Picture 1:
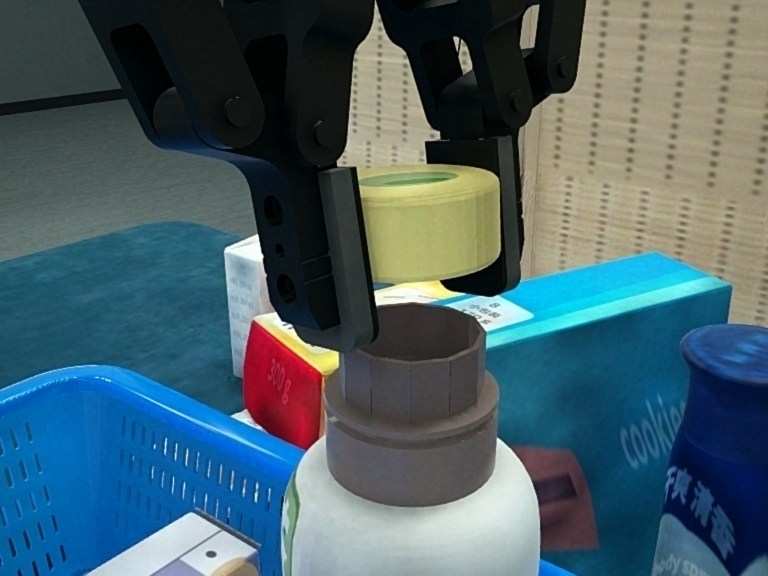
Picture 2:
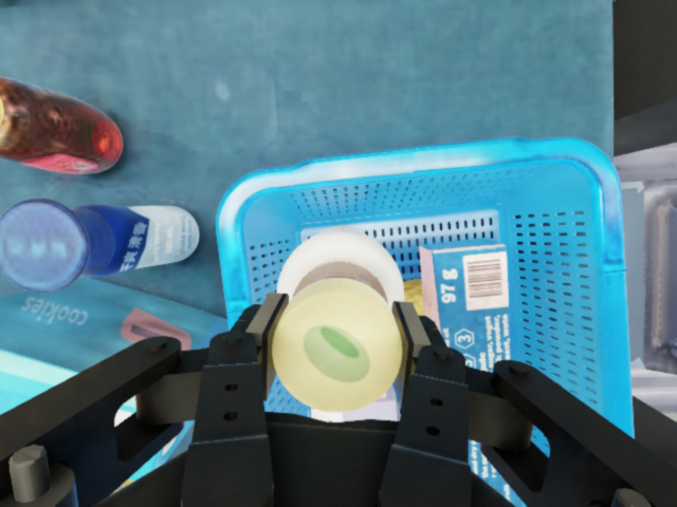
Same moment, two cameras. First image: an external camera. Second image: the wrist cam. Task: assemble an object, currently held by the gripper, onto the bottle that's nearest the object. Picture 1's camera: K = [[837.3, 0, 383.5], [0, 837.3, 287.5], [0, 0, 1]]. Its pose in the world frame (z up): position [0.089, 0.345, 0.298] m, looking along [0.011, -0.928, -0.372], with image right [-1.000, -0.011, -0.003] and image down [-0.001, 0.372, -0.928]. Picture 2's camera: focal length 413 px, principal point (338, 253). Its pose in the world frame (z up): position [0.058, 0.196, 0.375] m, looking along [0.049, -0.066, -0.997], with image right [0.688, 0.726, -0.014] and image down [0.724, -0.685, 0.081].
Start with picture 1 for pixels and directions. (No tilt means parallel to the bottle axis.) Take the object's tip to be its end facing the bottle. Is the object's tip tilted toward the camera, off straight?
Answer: Yes.
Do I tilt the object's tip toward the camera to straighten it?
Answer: No.
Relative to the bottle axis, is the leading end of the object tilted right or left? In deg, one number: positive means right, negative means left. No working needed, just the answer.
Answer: 3
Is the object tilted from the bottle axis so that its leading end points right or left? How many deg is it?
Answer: right, 3°
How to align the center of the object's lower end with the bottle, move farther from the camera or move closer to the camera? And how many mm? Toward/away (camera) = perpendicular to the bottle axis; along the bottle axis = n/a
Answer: closer, 1 mm
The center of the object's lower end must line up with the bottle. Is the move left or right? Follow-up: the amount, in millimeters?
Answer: 0 mm
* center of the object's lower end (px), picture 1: (410, 257)
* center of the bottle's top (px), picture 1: (411, 330)
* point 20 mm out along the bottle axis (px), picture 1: (412, 249)
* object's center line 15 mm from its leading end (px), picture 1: (407, 192)
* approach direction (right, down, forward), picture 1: [0.00, 0.93, 0.37]
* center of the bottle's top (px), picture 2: (339, 319)
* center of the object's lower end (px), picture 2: (338, 333)
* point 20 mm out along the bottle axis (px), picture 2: (338, 333)
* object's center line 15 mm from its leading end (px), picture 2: (337, 350)
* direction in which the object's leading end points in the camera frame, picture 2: [0.02, -0.17, 0.99]
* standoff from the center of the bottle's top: 18 mm
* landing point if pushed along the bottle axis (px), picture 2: (338, 320)
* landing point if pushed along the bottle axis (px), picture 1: (410, 329)
